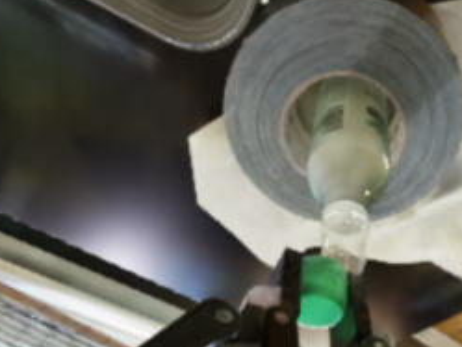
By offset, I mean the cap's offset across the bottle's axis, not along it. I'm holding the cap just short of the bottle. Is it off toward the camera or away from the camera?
It's off away from the camera.
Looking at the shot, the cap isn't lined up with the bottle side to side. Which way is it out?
Left
